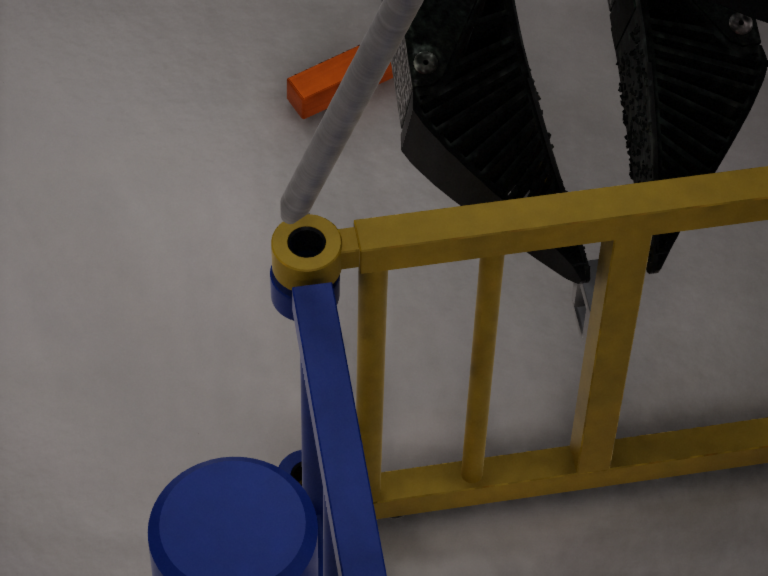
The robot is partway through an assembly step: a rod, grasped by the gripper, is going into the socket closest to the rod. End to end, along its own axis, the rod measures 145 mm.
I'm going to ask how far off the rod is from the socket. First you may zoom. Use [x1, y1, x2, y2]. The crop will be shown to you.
[180, 90, 380, 290]
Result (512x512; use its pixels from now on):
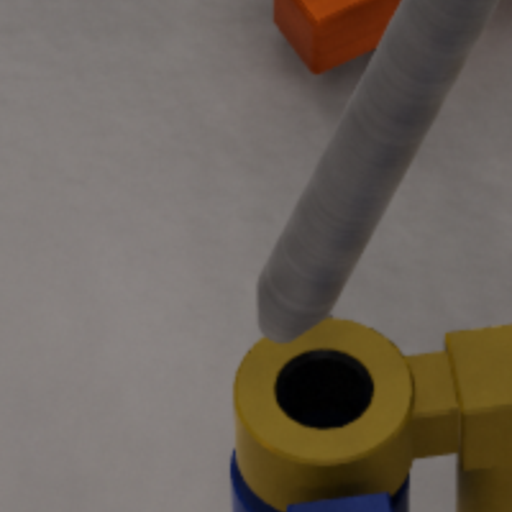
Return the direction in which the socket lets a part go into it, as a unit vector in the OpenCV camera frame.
[-0.02, 0.57, 0.82]
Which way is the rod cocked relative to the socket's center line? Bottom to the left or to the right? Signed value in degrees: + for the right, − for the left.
-15
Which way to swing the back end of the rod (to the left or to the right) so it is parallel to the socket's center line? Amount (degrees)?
left, 15°
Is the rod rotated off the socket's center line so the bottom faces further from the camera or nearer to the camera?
further
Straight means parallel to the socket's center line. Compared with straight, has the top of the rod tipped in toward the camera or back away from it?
It has tipped 7 degrees in toward the camera.
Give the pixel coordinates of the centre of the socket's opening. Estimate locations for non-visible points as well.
(324, 388)
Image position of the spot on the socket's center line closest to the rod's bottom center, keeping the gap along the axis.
(323, 299)
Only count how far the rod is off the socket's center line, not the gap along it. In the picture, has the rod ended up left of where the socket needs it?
Yes
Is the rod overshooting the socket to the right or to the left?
left
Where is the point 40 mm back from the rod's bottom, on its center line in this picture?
(422, 52)
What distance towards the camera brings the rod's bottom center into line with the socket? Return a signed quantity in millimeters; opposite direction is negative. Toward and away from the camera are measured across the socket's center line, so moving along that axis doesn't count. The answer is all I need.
-2.2
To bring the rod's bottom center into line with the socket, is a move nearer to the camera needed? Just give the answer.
no
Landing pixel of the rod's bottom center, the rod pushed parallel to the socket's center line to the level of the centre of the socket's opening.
(281, 412)
